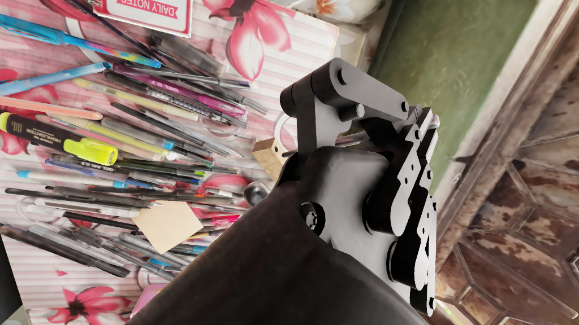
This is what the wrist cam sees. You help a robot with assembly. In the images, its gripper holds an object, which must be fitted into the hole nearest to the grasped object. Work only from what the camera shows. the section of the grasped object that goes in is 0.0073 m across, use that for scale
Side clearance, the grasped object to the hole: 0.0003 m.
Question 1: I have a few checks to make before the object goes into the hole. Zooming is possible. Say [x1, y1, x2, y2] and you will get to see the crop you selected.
[240, 90, 340, 190]
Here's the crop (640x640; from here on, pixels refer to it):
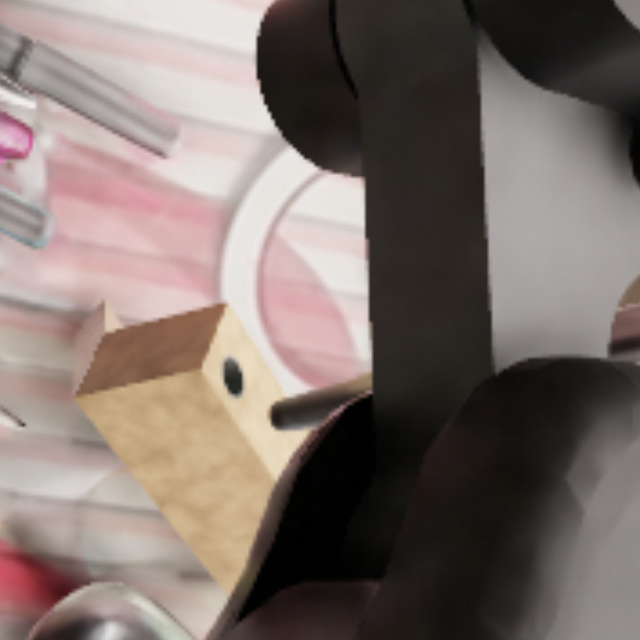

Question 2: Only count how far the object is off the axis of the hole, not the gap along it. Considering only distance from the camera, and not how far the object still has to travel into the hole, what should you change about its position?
Move it farther from the camera

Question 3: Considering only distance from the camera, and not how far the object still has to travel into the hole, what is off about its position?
It is too close to the camera

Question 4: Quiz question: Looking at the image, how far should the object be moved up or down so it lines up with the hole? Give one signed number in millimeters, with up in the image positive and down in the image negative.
+9.7 mm

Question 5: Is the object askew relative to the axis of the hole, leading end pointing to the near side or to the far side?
Far side
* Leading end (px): (277, 417)
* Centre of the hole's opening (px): (233, 377)
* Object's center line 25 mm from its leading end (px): (368, 396)
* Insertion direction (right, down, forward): [-0.88, 0.15, 0.45]
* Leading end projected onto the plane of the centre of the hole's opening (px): (230, 426)
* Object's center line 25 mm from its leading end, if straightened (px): (393, 394)
